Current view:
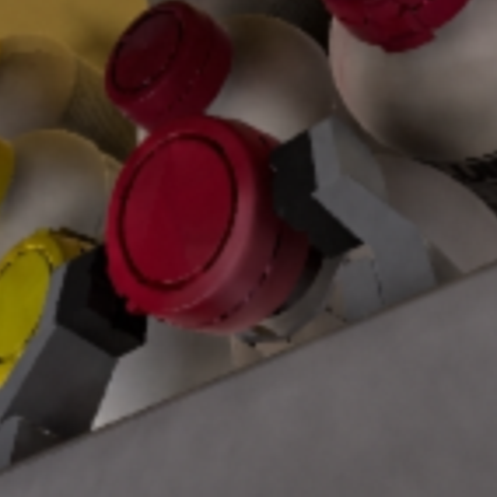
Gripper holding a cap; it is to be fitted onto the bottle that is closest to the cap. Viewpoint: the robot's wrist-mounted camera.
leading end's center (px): (224, 228)
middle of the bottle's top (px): (267, 244)
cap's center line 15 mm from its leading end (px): (180, 214)
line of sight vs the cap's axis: 39°
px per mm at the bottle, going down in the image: 4.7
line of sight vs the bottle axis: 42°
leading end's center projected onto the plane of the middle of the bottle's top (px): (243, 240)
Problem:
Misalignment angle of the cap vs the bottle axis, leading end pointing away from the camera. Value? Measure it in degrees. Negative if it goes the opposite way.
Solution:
7
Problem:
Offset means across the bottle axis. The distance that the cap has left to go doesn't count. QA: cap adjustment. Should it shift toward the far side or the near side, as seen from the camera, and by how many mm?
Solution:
Near side, 6.8 mm
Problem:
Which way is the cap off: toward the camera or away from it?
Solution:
Away from the camera, 6.8 mm.
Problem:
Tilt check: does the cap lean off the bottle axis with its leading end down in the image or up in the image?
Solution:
up
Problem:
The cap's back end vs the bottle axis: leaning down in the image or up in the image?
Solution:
down
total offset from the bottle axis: 7.0 mm
